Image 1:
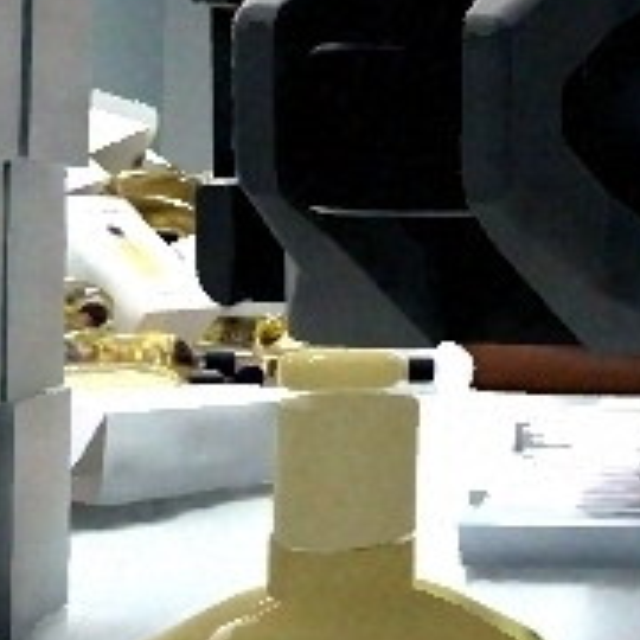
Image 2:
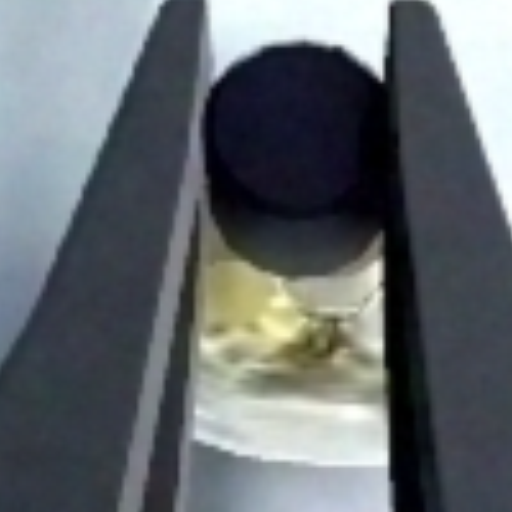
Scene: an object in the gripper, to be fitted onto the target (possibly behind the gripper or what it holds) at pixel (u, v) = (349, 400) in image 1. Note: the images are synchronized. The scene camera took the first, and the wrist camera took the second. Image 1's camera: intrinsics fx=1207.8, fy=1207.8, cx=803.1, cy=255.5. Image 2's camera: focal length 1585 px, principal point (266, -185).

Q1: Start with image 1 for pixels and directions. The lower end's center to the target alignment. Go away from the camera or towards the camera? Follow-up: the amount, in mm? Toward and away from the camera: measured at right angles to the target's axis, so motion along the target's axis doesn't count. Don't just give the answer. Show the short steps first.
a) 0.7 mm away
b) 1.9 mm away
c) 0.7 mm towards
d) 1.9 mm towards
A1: Image 1: lower end at (398, 211), target at (349, 400)
Image 2: lower end at (299, 191), target at (332, 215)
Let g be the gap along the axis, d the offset away from image 1's camera, and s the offset to the right in image 1
s ≈ 3.6 mm
In image 1 it looks 16.5 mm out along the axis: 0.99 g + 0.14 d = 16.5
In image 2 it looks 1.8 mm out along the axis: 0.28 g - 0.92 d - 0.28 s = 1.8
Solving: g = 16.4 mm, d = 1.9 mm
Final answer: d
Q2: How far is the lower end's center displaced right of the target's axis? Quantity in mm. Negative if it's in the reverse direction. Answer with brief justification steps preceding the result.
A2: Lower end at (398, 211), target at (349, 400)
Gap along the axis ≈ 16.4 mm
Pushed straight on, it lands at (392, 397)
Its miss has a component of 43.4 px right
Scale that way ≈ 12.2 px/mm
Offset = 43.4 / 12.2 = 3.6 mm
Final answer: +3.6
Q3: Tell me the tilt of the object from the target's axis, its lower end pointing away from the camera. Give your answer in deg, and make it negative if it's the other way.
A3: +4
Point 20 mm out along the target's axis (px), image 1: (356, 167)
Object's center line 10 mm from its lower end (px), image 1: (399, 97)
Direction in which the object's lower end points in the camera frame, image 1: [-0.04, 1.00, 0.09]
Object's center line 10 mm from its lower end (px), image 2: (299, 142)
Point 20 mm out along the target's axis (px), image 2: (335, 143)
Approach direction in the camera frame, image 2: [0.02, 0.51, 0.86]
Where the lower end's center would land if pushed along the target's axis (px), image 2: (300, 246)
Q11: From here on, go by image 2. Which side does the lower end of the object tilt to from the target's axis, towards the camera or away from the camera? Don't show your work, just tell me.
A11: Towards
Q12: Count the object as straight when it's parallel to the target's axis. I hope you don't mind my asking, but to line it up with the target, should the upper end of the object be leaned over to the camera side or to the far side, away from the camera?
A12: Camera side
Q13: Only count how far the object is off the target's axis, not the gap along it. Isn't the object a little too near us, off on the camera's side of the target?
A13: Yes
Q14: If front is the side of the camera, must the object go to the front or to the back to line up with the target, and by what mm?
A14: To the back, 2.9 mm.
